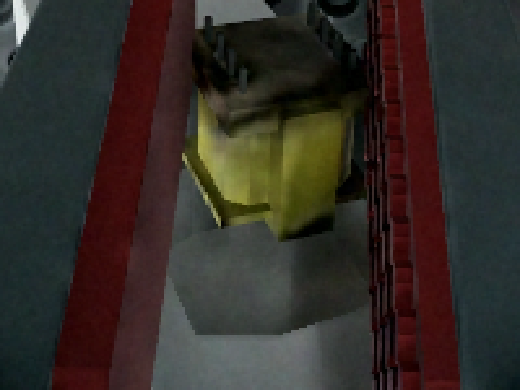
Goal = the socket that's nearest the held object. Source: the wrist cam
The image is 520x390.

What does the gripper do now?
Swing the held object's rear end 8° closer to the camera, pivoting on its leading end. Move the held object 5.4 mm closer to the camera. Then push it straight in.

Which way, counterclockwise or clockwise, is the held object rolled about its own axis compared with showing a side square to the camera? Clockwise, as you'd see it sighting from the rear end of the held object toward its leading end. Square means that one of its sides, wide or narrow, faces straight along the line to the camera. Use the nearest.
Counterclockwise
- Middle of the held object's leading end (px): (272, 182)
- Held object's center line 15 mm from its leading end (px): (278, 47)
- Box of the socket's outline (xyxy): [138, 145, 403, 336]
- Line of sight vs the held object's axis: 55°
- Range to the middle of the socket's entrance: 12.6 cm
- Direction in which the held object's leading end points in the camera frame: [-0.06, 0.89, 0.45]
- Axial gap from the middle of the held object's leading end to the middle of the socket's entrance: 1.3 mm
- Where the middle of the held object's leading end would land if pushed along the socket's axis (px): (271, 192)
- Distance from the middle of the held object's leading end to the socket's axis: 5.4 mm
